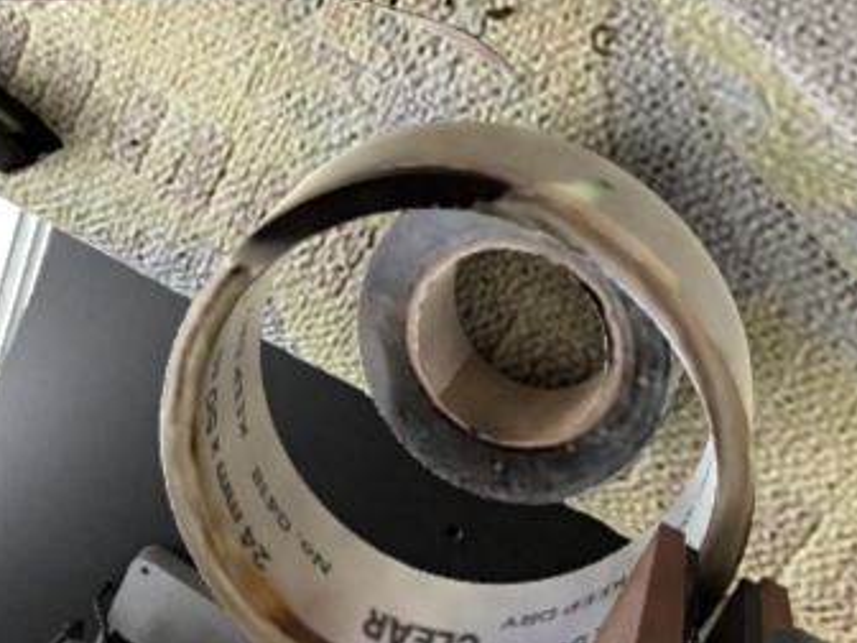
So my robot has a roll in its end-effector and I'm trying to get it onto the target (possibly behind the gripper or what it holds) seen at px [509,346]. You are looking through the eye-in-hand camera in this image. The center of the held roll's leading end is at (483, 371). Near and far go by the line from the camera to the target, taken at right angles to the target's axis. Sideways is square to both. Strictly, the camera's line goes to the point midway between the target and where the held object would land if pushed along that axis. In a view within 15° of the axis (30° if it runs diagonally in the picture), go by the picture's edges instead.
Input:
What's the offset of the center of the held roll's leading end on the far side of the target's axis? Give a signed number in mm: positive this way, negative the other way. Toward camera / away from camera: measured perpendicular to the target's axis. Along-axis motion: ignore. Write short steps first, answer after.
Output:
Leading end at (483, 371), target at (509, 346)
Gap along the axis ≈ 30.9 mm
Pushed straight on, it lands at (529, 294)
Its miss has a component of 55.2 px to the near side
Scale that way ≈ 4.37 px/mm
Offset = 55.2 / 4.37 = 12.6 mm
Final answer: -12.6

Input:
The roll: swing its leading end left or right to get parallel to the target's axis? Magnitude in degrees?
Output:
right, 5°

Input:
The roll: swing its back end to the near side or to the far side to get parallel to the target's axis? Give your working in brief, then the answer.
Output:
If it were straight, the roll would be seen about 34° from end-on
It's seen about 29° from end-on
Its back end leans 34 - 29 = 5° to the near side, so its leading end points to the far side
Final answer: far side

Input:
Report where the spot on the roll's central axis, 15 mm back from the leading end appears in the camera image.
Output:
(467, 415)
